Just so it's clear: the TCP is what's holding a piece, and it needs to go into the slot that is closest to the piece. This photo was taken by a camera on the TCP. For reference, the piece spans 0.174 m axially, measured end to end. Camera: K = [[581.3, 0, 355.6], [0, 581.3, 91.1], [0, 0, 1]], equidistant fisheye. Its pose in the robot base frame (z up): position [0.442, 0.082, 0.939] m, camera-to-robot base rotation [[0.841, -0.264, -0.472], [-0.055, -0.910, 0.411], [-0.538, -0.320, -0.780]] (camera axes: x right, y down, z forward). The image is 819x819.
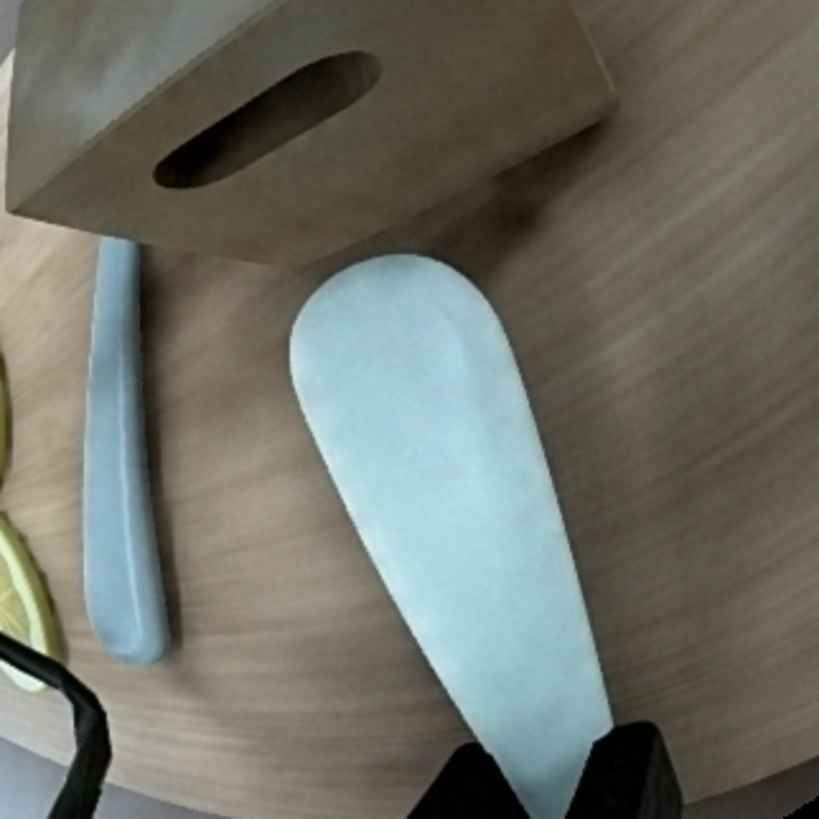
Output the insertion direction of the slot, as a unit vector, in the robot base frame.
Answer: [-0.25, 0.97, 0.00]
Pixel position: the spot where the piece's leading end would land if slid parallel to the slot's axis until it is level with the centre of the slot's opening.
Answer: (333, 188)
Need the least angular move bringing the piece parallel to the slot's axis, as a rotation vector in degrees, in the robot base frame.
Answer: [-7, -2, -1]
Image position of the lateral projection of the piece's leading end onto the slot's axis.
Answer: (279, 228)
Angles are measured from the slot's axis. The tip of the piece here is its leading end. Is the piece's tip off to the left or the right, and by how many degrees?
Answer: The left, 4°
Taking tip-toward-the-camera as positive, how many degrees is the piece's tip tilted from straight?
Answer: 6 degrees
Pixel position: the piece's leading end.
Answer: (354, 265)
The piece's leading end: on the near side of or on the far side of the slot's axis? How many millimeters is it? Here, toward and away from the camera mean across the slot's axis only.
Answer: Far side, 16.5 mm
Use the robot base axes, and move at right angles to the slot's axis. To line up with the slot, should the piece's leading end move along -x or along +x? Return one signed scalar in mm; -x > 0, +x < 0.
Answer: -4.0
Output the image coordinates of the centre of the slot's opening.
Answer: (258, 130)
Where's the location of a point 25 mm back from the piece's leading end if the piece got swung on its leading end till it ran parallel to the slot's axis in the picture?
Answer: (422, 494)
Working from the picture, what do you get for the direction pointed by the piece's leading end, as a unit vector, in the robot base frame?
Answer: [-0.25, 0.96, 0.13]
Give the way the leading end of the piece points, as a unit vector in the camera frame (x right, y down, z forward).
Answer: [-0.33, -0.85, 0.42]
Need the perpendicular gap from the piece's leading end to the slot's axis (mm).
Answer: 17.5 mm
